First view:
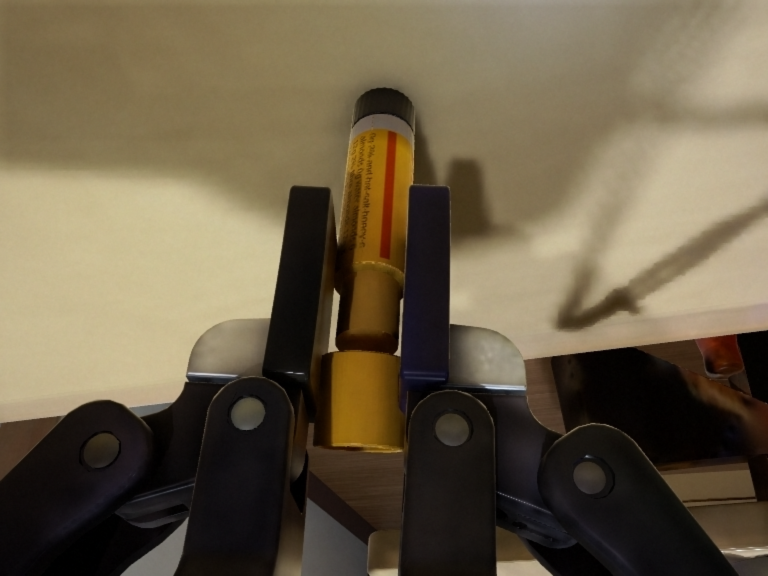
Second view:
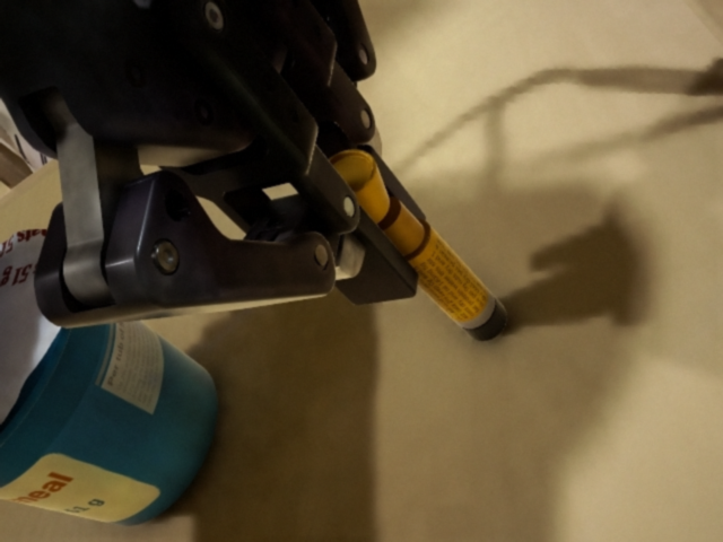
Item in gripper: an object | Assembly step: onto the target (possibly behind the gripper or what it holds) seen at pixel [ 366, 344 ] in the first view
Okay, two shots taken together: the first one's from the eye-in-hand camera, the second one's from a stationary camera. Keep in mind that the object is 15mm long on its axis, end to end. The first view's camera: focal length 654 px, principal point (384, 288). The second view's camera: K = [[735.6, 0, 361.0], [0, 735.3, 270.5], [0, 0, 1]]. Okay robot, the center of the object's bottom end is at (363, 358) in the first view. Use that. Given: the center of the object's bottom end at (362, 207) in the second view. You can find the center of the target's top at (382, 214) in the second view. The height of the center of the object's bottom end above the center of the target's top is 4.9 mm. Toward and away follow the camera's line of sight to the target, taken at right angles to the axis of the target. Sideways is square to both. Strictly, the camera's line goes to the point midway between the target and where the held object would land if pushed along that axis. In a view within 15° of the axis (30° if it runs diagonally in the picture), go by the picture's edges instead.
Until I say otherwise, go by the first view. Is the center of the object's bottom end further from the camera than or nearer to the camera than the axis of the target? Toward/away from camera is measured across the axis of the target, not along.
nearer
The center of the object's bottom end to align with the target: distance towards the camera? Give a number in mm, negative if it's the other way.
-3.5
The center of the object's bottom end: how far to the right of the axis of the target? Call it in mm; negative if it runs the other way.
-0.4
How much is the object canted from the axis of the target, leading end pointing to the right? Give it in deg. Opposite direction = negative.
-1
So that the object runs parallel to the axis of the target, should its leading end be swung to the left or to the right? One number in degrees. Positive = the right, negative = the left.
1
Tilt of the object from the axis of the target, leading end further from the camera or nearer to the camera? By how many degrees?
19 deg nearer
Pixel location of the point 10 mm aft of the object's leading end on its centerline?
(360, 417)
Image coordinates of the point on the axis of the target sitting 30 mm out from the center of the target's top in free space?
(354, 511)
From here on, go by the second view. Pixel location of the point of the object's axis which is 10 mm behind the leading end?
(352, 184)
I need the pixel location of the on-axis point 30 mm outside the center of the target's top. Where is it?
(317, 146)
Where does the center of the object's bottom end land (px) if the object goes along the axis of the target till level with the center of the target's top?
(372, 217)
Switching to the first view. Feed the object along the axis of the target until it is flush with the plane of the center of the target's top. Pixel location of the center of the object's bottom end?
(365, 334)
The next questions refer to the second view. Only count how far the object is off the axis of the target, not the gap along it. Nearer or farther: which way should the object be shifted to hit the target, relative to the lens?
Nearer
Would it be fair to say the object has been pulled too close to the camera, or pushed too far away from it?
pushed
